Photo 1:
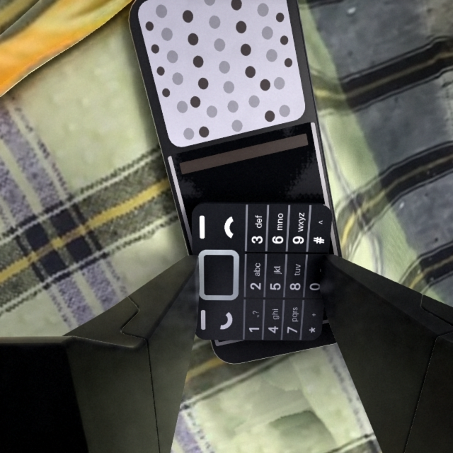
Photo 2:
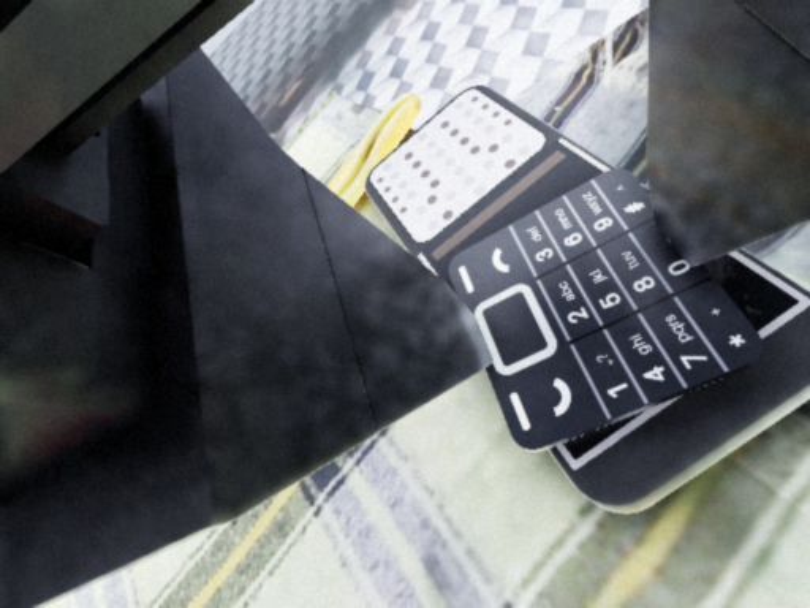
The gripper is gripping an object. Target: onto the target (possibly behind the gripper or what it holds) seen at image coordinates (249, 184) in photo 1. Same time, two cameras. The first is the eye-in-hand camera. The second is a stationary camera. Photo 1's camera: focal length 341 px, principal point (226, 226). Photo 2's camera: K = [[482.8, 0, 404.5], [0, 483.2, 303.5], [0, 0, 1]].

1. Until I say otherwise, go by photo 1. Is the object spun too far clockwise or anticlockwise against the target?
clockwise
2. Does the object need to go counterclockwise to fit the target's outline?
Yes
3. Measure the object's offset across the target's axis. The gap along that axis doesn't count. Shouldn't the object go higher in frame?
Yes
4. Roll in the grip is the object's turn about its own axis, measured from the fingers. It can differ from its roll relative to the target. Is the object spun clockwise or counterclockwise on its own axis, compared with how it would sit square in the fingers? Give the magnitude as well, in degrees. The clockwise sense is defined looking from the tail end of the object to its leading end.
clockwise, 1 degree
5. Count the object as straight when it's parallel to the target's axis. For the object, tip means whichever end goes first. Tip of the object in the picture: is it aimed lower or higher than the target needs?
higher
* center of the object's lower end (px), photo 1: (259, 272)
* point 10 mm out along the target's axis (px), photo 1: (251, 186)
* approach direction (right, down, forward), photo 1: [0.01, -0.19, 0.98]
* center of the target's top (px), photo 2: (517, 227)
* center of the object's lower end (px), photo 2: (578, 303)
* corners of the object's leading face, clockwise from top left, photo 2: (449, 266), (624, 169), (772, 359), (524, 459)
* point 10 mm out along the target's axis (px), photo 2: (501, 200)
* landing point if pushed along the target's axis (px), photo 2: (581, 310)
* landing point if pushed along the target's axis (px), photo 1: (258, 269)
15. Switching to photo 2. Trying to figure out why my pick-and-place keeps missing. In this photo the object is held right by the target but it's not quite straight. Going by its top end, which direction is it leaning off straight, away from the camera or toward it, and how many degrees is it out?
Toward the camera, 5°
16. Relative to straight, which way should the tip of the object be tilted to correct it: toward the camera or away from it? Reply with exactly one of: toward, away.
toward
